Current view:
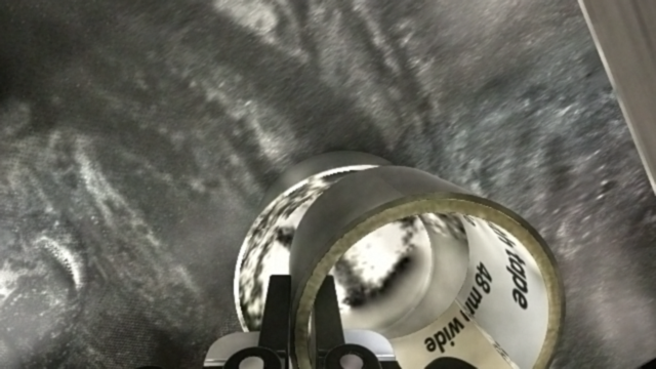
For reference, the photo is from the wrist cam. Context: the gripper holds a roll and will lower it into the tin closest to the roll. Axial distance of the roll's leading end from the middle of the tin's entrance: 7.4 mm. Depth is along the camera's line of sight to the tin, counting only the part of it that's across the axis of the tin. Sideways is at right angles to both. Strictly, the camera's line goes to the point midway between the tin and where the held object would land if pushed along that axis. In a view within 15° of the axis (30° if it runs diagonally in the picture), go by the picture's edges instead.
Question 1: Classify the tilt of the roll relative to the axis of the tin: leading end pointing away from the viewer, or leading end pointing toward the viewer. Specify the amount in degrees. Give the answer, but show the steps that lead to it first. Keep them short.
If it were straight, the roll would be seen about 29° from end-on
It's seen about 29° from end-on
Its back end leans 29 - 29 = 0°
Answer: 0°
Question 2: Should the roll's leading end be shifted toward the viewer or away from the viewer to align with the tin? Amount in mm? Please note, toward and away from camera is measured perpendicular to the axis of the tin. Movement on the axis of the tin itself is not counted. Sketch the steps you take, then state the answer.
Leading end at (387, 262), tin at (360, 287)
Gap along the axis ≈ 7.4 mm
Pushed straight in, it lands at (383, 255)
Its miss has a component of 19.8 px toward the viewer
Scale that way ≈ 1.92 px/mm
Offset = 19.8 / 1.92 = 10.3 mm
Answer: 10.3 mm away
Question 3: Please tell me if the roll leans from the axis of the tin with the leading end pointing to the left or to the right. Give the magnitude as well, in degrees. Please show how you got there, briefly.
Leading end at (387, 262)
30 mm back along its center line: (410, 298)
If it were straight, that would be at (409, 299)
The difference has a component of 1.4 px to the right
At about 2.79 px/mm, that's 1.4 / 2.79 = 0.5 mm
Its back end leans asin(0.5 / 30) = 1° that way, so its leading end points to the left
Answer: 1° left
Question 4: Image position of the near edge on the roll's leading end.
(348, 175)
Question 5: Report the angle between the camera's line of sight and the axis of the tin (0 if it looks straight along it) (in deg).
31
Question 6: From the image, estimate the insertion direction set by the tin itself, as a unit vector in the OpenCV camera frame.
[-0.09, -0.21, 0.97]
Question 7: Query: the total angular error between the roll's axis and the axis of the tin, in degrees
1
